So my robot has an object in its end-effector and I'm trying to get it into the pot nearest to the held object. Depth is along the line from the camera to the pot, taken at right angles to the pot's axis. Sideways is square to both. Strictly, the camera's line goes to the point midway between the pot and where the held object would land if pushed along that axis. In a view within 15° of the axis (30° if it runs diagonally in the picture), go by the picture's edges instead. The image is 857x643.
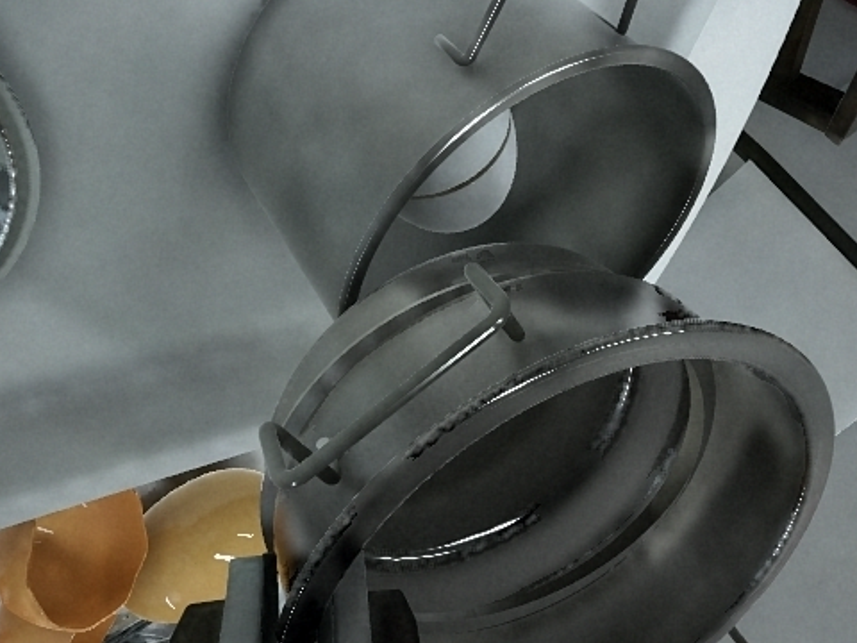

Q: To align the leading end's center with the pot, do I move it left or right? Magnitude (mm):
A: right, 33.9 mm
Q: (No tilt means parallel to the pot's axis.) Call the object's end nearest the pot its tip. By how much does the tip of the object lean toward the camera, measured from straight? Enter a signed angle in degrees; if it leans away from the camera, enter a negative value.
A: -18.2°
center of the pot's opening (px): (543, 254)
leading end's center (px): (464, 414)
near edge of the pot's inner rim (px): (477, 132)
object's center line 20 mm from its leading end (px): (507, 483)
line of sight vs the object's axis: 47.9°
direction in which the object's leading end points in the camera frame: [-0.39, -0.49, 0.78]
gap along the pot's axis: 16.8 mm
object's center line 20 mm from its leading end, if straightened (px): (520, 493)
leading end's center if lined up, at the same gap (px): (592, 307)
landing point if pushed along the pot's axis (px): (423, 355)
